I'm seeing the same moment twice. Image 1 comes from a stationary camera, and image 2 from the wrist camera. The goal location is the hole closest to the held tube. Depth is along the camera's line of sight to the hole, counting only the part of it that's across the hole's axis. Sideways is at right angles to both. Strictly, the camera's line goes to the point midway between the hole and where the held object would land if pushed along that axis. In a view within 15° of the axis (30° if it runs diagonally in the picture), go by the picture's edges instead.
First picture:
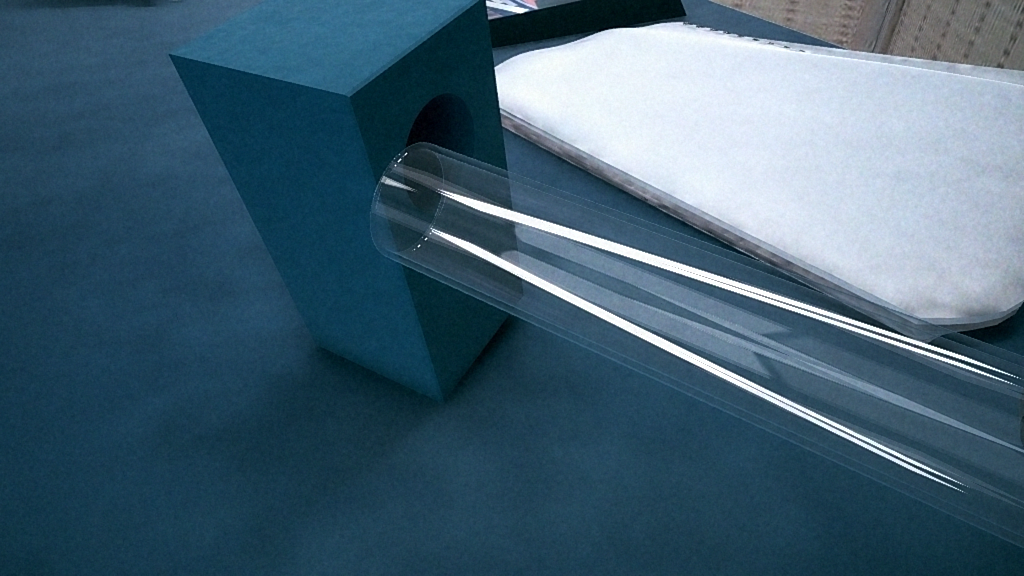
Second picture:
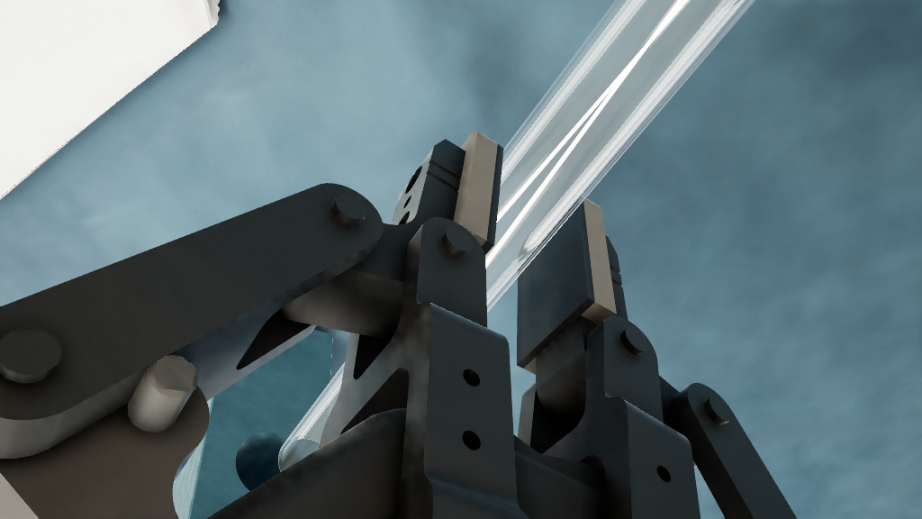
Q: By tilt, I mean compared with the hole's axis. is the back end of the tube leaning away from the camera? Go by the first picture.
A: yes
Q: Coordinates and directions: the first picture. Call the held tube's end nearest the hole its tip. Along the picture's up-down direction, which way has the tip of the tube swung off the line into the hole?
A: Upward
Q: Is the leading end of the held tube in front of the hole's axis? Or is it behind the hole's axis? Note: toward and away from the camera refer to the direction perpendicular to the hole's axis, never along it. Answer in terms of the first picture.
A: in front
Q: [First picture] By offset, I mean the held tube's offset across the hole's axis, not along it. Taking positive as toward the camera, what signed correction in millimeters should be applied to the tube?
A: -6.6 mm
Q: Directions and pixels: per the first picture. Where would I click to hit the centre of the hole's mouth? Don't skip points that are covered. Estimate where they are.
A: (441, 154)
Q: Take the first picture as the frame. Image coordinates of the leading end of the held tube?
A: (409, 200)
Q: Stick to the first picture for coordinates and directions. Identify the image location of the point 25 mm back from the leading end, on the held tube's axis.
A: (543, 255)
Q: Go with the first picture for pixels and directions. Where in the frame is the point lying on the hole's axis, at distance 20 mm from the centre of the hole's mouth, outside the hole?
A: (544, 181)
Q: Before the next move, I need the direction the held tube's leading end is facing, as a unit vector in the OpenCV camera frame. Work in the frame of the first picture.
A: [-0.85, -0.37, 0.37]
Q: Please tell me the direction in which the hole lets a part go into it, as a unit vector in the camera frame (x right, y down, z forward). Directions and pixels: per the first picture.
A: [-0.86, -0.30, 0.42]
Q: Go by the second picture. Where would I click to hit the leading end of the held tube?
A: (310, 466)
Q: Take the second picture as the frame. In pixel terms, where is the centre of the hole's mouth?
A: (271, 465)
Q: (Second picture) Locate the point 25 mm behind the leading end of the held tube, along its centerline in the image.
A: (351, 414)
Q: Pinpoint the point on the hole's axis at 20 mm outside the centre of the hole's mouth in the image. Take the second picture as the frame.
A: (300, 428)
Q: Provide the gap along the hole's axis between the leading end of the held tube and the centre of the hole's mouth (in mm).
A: 0.8
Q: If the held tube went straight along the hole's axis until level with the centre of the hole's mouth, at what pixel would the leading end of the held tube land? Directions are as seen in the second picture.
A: (309, 467)
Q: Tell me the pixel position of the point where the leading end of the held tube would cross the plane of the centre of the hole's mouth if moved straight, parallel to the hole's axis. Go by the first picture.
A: (405, 199)
